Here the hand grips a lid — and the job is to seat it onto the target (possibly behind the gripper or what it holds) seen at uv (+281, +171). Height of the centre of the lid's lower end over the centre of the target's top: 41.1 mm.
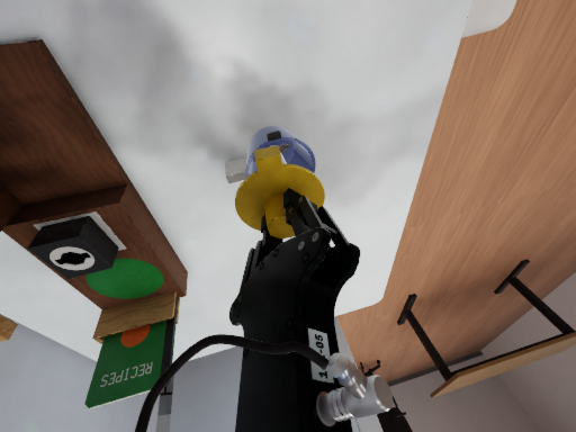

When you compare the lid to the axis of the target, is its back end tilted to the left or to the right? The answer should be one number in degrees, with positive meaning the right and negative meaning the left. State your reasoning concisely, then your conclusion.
Leading end at x=279, y=193
30 mm back along its center line: x=283, y=221
If it were straight, that would be at x=288, y=218
The difference has a component of 5.1 px to the left
At about 1.39 px/mm, that's 5.1 / 1.39 = 3.7 mm
Its back end leans asin(3.7 / 30) = 7° that way, so its leading end points to the right
Answer: -7
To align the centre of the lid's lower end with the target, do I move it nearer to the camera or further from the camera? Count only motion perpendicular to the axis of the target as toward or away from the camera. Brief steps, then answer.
Leading end at x=279, y=193, target at x=281, y=171
Gap along the axis ≈ 41.1 mm
Pushed straight on, it lands at x=269, y=167
Its miss has a component of 8.0 px nearer to the camera
Scale that way ≈ 0.92 px/mm
Offset = 8.0 / 0.92 = 8.7 mm
Answer: Further
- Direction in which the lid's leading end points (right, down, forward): [-0.14, -0.72, 0.68]
